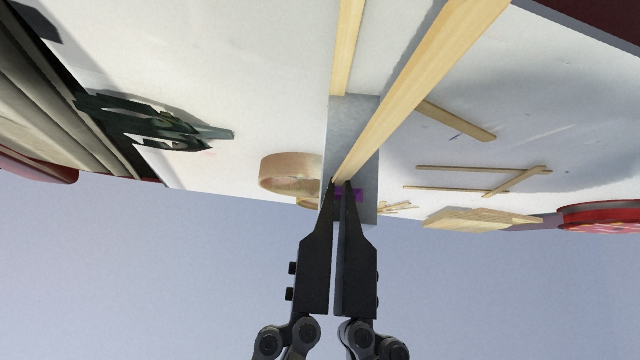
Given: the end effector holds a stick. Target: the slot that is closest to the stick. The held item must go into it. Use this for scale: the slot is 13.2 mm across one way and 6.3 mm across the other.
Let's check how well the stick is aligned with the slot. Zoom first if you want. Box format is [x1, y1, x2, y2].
[280, 140, 380, 240]
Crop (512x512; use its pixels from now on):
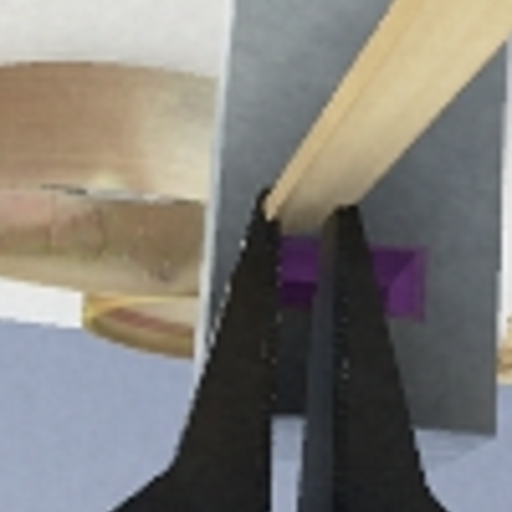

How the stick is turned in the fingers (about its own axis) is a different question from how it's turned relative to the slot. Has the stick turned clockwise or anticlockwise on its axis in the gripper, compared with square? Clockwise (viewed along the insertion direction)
anticlockwise

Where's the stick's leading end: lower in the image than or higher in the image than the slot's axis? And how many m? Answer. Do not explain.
0.004 m higher

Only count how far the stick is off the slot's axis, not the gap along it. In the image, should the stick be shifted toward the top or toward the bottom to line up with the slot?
Toward the bottom

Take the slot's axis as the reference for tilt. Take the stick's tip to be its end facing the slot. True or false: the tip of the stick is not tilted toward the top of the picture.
False

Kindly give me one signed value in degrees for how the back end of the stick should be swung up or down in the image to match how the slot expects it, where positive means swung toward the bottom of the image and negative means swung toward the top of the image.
-2.4°

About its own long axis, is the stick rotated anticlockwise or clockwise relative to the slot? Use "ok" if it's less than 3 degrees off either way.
anticlockwise

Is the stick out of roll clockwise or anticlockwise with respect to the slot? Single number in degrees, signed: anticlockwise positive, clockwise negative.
19.5

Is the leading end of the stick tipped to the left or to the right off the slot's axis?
left

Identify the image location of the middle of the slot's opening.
[348, 277]

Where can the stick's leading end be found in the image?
[293, 224]

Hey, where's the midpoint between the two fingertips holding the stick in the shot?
[304, 173]

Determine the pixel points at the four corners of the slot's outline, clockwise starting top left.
[283, 240], [415, 252], [412, 314], [279, 302]

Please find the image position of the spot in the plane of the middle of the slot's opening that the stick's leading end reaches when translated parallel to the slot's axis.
[288, 238]
